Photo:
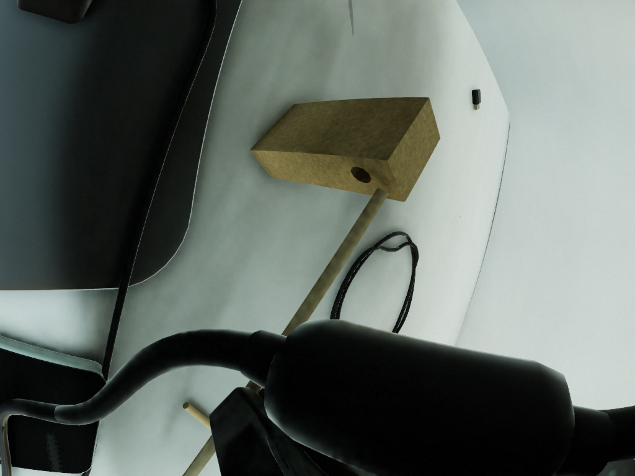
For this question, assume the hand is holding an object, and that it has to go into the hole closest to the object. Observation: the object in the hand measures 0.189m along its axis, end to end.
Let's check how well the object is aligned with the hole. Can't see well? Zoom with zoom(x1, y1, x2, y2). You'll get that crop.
zoom(290, 120, 440, 270)
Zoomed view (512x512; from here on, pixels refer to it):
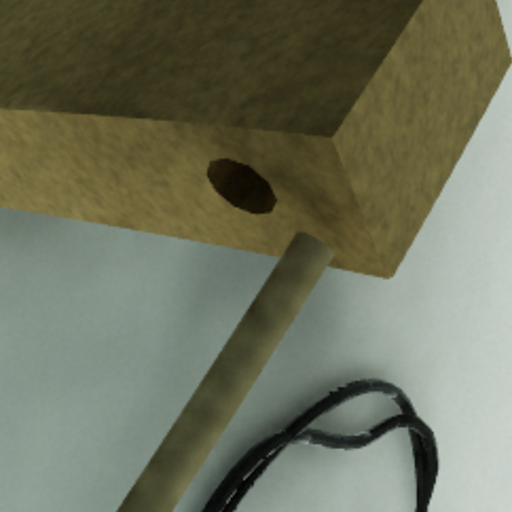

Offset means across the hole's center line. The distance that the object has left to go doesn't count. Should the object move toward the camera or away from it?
away

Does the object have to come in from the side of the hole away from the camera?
No

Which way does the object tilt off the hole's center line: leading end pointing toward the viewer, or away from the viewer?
Toward

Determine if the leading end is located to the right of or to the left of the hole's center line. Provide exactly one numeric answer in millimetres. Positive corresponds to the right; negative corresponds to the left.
9.3

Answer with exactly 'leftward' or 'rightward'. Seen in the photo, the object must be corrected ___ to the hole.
leftward
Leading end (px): (315, 244)
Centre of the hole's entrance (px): (241, 186)
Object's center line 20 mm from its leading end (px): (205, 417)
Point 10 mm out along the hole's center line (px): (191, 257)
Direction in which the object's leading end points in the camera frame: [0.55, -0.84, 0.04]
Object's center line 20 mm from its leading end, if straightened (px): (211, 405)
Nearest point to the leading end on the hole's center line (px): (224, 211)
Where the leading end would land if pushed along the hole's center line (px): (331, 218)
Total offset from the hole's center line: 10.4 mm
